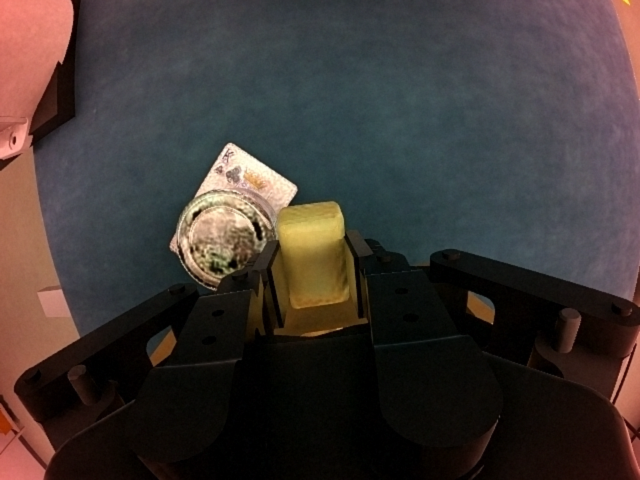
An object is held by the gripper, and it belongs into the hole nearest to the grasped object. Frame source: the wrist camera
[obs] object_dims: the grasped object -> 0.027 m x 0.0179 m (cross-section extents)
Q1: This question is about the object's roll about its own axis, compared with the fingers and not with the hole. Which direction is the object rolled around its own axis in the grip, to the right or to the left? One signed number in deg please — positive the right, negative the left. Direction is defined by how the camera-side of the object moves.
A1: 1
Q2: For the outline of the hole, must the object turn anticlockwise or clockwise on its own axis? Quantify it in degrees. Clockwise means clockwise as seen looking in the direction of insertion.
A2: Anticlockwise, 1°
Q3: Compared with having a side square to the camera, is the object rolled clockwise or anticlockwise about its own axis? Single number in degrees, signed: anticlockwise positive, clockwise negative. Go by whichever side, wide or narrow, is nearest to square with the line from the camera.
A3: -1
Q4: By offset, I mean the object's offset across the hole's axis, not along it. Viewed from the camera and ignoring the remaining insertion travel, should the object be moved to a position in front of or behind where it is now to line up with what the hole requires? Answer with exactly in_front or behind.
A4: in_front
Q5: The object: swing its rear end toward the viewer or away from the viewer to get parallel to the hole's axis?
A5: Away
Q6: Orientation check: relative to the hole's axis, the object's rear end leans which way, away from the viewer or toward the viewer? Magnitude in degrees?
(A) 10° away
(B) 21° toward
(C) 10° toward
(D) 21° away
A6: C
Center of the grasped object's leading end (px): [320, 298]
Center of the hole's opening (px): [328, 341]
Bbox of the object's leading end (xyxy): [292, 286, 348, 311]
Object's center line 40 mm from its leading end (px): [308, 215]
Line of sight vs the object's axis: 55°
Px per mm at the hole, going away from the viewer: 1.2
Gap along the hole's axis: 1.6 cm
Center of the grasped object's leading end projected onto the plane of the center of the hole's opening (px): [325, 327]
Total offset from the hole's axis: 1.2 cm
